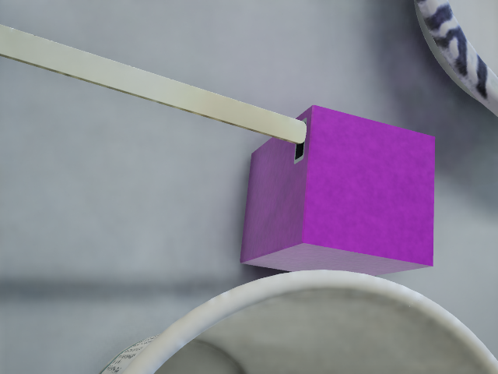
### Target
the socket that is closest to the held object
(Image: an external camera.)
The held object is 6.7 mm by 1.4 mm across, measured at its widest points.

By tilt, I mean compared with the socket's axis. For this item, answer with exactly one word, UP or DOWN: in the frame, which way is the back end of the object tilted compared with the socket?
UP

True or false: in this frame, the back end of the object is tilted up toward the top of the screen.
True

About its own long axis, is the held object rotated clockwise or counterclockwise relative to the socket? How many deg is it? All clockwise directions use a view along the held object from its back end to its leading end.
Clockwise, 5°

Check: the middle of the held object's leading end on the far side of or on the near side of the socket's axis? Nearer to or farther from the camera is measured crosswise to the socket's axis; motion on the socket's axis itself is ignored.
Near side

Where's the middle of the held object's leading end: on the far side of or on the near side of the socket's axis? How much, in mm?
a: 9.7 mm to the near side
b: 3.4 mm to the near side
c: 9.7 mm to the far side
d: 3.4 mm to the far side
a

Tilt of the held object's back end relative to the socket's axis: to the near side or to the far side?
Near side

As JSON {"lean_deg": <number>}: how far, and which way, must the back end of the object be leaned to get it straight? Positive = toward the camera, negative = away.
{"lean_deg": -8}

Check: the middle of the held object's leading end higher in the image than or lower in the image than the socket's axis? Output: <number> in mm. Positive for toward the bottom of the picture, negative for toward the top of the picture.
-2.2

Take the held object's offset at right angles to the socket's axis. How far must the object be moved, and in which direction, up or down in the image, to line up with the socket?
2.2 mm down

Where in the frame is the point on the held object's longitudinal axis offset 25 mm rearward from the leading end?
(227, 110)

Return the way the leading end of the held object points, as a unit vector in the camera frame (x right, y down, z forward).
[0.87, 0.22, 0.44]

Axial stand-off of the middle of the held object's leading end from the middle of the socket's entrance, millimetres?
3.0 mm

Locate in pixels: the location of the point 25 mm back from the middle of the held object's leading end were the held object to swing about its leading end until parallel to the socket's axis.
(221, 114)

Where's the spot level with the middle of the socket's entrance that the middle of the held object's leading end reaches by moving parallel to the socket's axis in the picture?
(314, 136)

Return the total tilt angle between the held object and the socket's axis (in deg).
9°
